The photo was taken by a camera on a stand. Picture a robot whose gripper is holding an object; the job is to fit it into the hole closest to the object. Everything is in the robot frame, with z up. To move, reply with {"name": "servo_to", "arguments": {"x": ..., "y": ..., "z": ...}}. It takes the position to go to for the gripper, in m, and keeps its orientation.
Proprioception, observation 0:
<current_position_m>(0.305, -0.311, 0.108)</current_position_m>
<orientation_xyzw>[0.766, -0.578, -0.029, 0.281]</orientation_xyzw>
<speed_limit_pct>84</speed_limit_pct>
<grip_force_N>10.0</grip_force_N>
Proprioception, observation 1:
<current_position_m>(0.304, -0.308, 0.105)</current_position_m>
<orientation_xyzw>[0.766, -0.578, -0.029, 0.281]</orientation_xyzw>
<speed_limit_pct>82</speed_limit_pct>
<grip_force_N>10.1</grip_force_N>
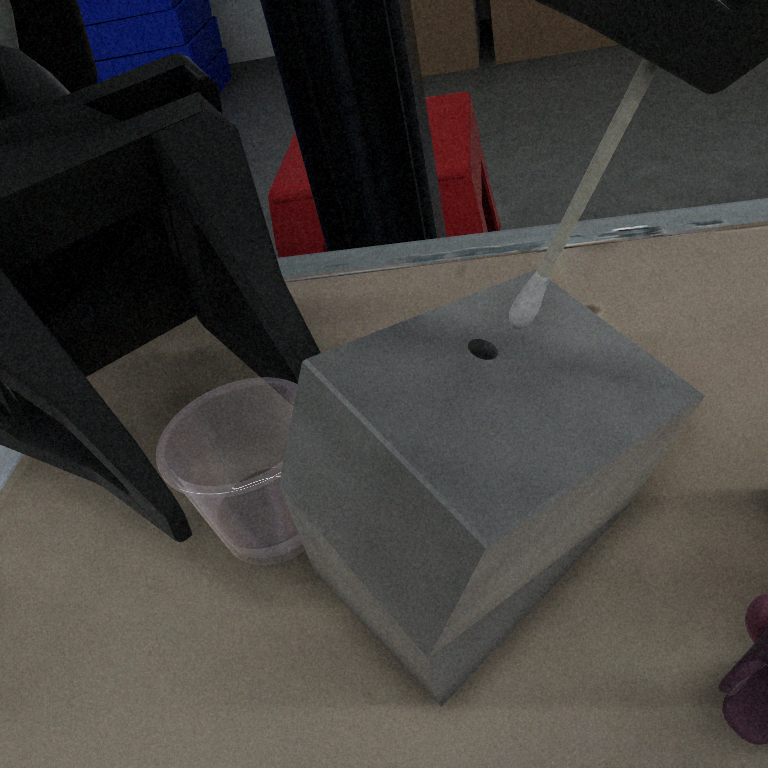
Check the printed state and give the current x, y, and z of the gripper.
(0.304, -0.308, 0.105)

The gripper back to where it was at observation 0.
{"name": "servo_to", "arguments": {"x": 0.305, "y": -0.311, "z": 0.108}}

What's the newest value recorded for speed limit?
82%
